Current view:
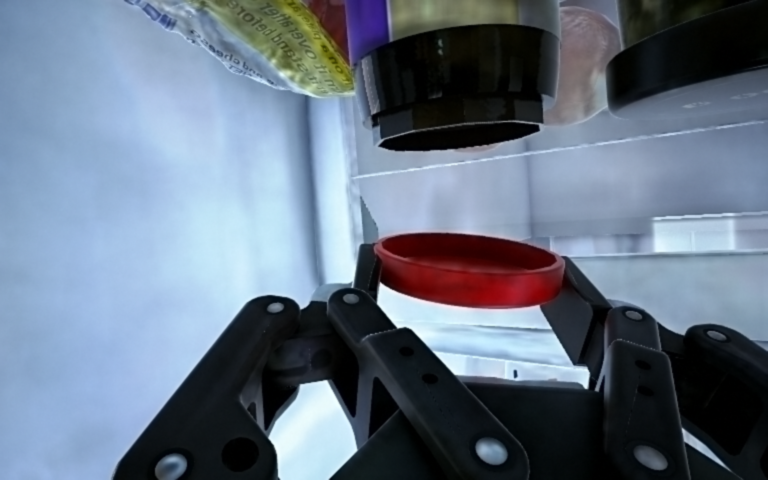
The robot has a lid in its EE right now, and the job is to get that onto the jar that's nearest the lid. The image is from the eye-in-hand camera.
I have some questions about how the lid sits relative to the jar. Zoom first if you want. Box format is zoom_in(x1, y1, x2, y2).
zoom_in(360, 10, 640, 290)
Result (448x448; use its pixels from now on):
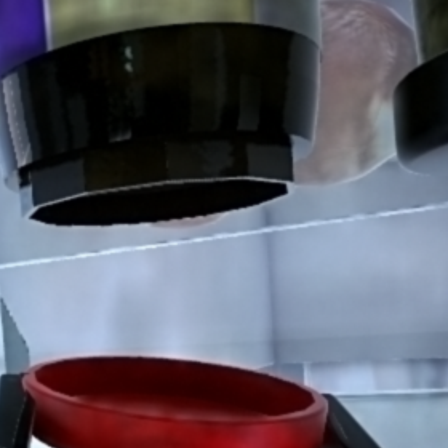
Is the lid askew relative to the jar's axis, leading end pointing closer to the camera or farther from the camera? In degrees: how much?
Closer, 6 degrees
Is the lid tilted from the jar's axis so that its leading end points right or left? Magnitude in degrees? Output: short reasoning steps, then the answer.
Leading end at [170, 382]
10 mm back along its center line: [166, 426]
If it were straight, that would be at [173, 427]
The difference has a component of 7.2 px left
At about 4.66 px/mm, that's 7.2 / 4.66 = 1.5 mm
Its tail end leans asin(1.5 / 10) = 9° that way, so its leading end points right
Answer: Right, 9 degrees
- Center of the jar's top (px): [156, 206]
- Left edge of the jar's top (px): [23, 220]
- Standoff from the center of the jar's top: 37.8 mm
